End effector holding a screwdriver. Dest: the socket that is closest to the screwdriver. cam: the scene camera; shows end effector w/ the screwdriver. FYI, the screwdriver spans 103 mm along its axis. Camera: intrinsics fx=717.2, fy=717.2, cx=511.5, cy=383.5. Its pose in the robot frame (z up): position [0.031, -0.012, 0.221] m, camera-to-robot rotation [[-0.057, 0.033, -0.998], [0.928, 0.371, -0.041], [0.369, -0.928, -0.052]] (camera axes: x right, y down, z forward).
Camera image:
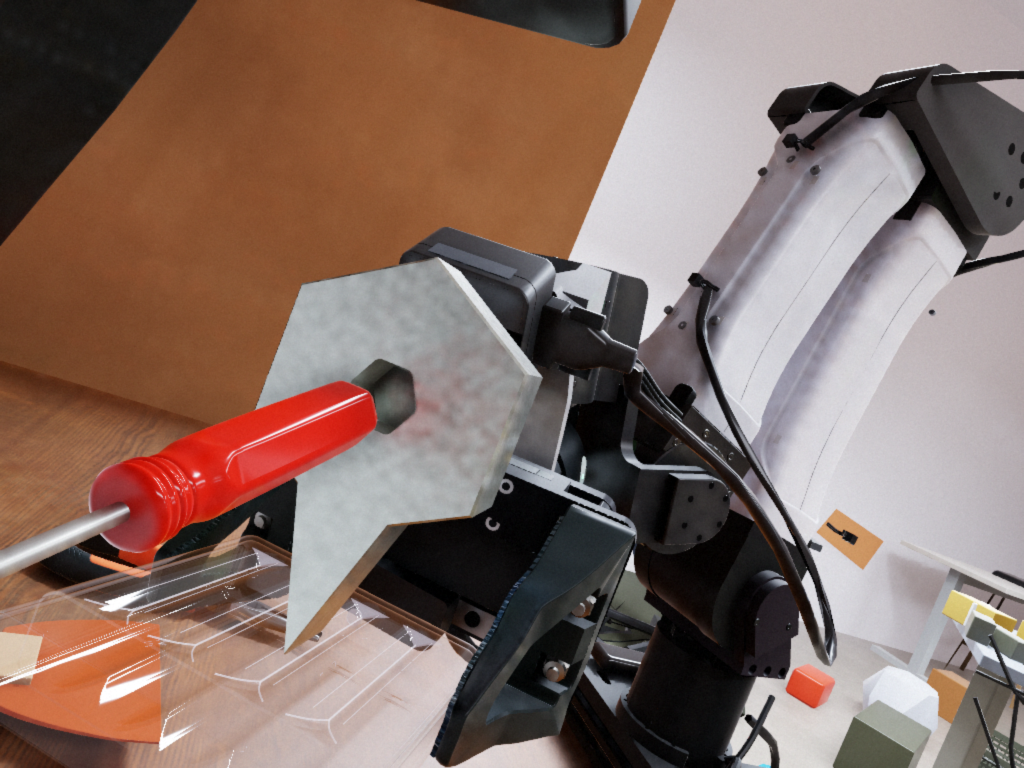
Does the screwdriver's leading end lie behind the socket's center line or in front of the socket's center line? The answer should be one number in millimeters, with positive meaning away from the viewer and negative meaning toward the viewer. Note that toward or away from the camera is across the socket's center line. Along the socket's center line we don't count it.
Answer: +1.1
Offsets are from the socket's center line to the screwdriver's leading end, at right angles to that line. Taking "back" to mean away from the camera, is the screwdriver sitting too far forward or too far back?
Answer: too far back
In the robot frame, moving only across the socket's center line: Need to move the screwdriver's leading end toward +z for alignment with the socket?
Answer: yes
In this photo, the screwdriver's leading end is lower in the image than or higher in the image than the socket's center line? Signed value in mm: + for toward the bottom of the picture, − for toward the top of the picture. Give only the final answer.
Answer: +2.6
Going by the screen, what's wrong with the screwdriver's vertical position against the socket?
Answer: It's low
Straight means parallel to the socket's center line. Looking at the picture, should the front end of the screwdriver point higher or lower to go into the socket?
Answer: lower
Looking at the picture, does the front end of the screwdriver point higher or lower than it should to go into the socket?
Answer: higher
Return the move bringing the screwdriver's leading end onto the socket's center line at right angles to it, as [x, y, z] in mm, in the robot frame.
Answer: [0.0, 0.1, 2.8]
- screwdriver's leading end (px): [354, 409]
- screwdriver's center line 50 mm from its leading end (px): [138, 503]
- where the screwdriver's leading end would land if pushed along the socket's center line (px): [377, 409]
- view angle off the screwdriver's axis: 31 degrees
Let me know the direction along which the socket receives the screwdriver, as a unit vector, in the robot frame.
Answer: [-0.98, 0.18, 0.00]
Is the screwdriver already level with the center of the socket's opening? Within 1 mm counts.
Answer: no
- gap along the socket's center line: 10.3 mm
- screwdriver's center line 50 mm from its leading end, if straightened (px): [158, 411]
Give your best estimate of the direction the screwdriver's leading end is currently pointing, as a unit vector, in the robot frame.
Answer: [-0.96, 0.15, 0.22]
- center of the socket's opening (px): [382, 396]
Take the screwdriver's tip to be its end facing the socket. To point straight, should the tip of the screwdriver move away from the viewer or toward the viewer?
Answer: away
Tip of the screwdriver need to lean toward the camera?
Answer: No
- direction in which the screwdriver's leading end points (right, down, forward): [0.28, -0.18, 0.94]
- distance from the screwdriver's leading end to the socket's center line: 2.8 mm
